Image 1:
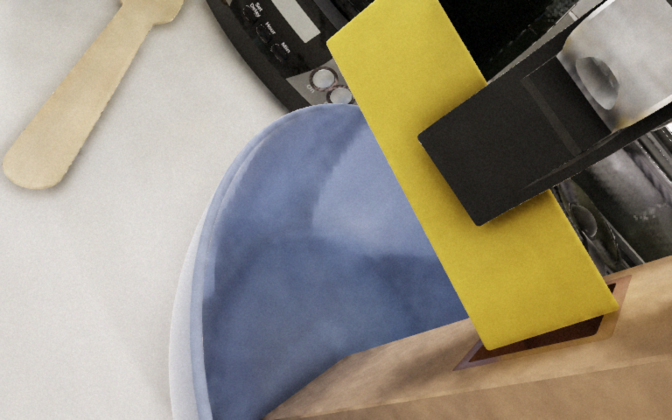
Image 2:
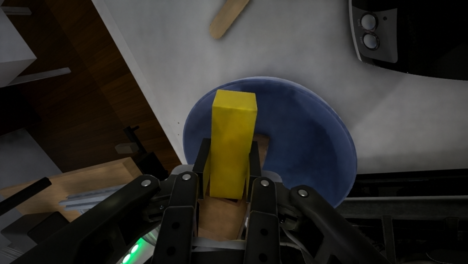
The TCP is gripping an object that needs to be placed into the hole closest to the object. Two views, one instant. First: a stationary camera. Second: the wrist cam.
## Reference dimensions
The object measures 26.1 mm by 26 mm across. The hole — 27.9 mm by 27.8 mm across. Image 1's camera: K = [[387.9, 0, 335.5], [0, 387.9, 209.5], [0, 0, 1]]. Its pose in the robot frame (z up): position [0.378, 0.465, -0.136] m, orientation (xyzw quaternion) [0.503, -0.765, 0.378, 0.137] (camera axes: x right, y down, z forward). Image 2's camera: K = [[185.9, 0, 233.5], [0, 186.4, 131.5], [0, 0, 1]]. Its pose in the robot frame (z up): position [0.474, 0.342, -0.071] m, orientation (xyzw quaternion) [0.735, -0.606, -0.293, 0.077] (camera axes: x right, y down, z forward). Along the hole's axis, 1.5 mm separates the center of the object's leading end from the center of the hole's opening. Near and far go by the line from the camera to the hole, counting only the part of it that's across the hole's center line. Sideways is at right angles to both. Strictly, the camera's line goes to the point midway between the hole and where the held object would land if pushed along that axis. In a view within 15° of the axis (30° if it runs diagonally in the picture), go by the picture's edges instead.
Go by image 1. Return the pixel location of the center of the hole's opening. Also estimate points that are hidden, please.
(542, 322)

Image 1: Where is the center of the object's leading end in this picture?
(547, 312)

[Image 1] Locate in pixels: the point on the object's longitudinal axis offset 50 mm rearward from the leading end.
(442, 125)

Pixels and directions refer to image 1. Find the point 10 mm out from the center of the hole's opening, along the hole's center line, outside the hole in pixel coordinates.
(519, 282)

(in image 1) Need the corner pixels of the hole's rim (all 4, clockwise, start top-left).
(508, 314), (616, 282), (595, 334), (467, 362)

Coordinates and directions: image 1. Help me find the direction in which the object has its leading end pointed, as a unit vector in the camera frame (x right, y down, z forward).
[0.43, 0.89, -0.16]

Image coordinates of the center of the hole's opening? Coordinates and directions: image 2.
(226, 185)

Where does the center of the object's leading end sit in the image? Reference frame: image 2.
(226, 185)

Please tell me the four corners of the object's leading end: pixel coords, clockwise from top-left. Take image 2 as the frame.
(213, 173), (242, 175), (241, 200), (209, 197)

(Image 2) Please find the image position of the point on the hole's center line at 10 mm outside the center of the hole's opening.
(227, 176)

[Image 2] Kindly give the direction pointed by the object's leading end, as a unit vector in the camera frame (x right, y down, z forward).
[-0.09, 0.83, 0.55]

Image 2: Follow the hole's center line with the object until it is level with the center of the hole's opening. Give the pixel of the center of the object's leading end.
(226, 186)

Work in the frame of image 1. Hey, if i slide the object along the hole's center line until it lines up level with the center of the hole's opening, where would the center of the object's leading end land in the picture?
(551, 319)

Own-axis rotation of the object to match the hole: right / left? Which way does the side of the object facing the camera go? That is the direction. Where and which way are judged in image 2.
Left

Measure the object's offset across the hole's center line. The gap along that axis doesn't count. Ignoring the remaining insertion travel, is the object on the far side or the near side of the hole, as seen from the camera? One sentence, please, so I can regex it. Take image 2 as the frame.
It is on the near side.

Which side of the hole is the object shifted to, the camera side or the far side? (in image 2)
The camera side, 2 mm.

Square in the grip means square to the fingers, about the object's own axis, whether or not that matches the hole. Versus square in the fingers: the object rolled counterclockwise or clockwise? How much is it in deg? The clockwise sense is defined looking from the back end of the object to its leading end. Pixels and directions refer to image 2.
0 degrees

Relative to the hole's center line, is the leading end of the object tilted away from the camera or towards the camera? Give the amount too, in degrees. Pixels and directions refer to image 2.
Away, 2 degrees

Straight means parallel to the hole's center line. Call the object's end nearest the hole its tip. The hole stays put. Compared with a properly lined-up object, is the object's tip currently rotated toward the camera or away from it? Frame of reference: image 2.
The tip is rotated 2° away from the camera.
